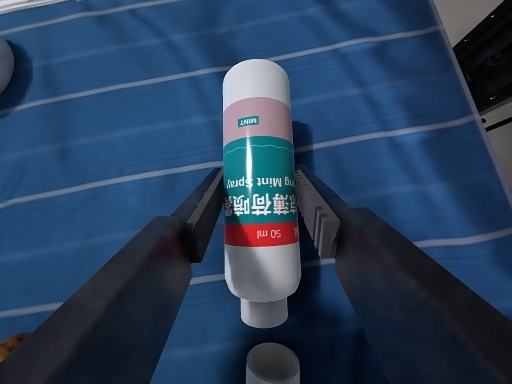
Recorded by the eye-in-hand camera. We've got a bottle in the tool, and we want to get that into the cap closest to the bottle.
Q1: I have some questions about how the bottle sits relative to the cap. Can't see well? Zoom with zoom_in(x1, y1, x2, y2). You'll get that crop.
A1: zoom_in(130, 104, 410, 384)
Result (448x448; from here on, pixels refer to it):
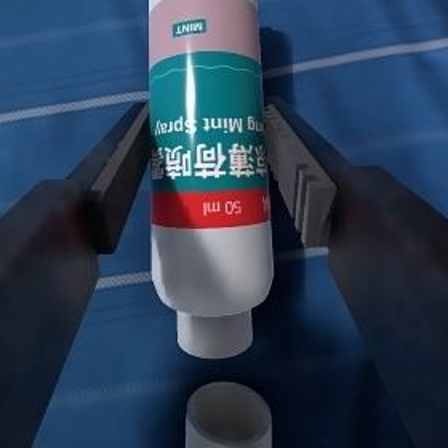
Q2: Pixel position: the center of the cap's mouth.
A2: (228, 409)
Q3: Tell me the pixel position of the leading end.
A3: (214, 336)
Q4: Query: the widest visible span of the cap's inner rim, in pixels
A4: 75 px
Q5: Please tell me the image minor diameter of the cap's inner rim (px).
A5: 55 px
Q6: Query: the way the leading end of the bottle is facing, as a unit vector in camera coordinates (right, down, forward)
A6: [0.03, 0.99, -0.13]
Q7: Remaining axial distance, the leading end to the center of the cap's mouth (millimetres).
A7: 23.9 mm
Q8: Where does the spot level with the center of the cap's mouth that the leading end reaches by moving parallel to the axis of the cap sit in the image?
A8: (212, 434)
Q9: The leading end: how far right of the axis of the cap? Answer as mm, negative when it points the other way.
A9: -4.3
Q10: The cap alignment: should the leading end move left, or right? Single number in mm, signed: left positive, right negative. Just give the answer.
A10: -4.3
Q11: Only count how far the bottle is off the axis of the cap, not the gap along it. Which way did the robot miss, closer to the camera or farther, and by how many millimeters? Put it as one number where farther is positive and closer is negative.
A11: -9.3 mm
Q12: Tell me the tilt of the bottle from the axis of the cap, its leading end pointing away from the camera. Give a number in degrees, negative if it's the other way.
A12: +1
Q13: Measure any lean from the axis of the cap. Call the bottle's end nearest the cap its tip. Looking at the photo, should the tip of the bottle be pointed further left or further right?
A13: It should be pointed further left.
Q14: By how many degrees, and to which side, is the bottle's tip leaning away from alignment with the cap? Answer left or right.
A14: 4 degrees, right
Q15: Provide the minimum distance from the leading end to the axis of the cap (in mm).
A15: 10.2 mm
